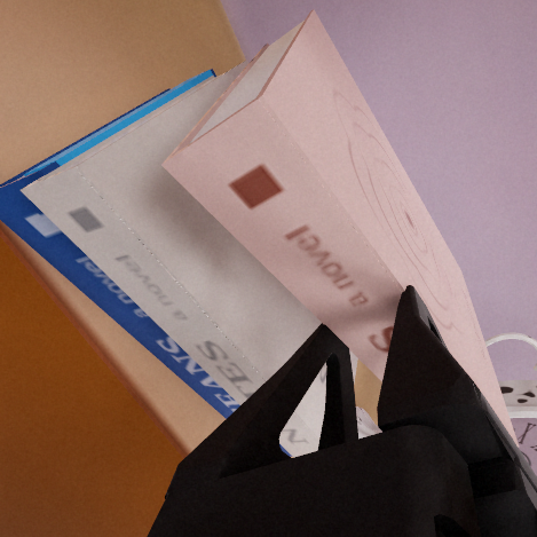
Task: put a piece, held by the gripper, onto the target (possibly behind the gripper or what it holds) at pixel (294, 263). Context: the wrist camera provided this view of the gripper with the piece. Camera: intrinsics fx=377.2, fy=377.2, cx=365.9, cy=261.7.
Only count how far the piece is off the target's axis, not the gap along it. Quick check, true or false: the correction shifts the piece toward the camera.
False
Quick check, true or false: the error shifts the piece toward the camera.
True
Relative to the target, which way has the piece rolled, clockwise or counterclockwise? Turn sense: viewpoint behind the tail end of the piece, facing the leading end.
Counterclockwise
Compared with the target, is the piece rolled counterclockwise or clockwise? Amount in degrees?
Counterclockwise, 4°
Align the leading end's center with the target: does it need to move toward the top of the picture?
Yes
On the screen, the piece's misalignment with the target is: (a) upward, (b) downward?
(b) downward
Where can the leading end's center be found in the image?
(366, 258)
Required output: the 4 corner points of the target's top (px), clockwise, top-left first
(75, 165), (246, 59), (367, 296), (341, 464)
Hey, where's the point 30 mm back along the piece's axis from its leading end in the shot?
(410, 238)
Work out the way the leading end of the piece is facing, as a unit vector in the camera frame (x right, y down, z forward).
[-0.86, 0.40, 0.31]
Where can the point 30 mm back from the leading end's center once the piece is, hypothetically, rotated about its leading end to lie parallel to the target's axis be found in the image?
(413, 247)
